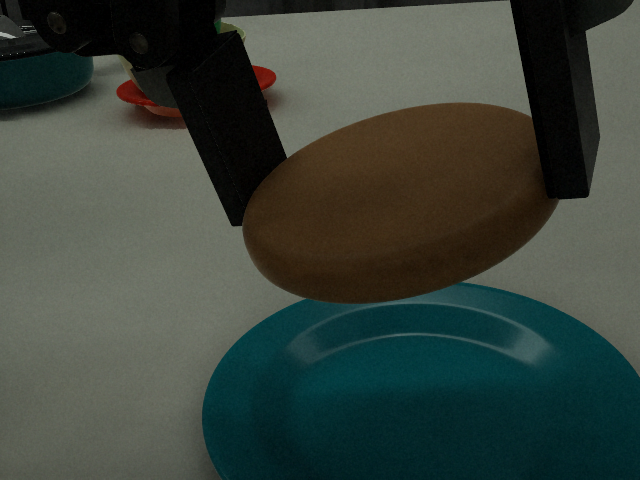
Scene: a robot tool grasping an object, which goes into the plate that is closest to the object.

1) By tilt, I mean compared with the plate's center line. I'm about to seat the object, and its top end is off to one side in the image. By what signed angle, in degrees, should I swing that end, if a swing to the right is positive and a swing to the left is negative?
13°
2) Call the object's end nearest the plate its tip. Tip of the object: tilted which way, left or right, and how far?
13° to the right
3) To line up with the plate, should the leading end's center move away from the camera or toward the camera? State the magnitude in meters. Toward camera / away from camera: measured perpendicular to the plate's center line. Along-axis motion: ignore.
toward, 0.003 m
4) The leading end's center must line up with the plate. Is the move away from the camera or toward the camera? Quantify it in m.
toward, 0.003 m
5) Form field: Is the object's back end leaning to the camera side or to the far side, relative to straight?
The back end leans 7° to the camera side.
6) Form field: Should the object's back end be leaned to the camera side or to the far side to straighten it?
The back end should be leaned 7° to the far side.
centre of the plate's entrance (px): [417, 383]
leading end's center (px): [401, 211]
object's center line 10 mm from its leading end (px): [390, 170]
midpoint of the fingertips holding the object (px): [406, 204]
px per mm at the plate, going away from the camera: 2.7
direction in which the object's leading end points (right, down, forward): [0.29, 0.82, 0.50]
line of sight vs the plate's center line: 53°
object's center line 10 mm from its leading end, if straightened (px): [401, 166]
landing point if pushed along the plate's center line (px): [403, 376]
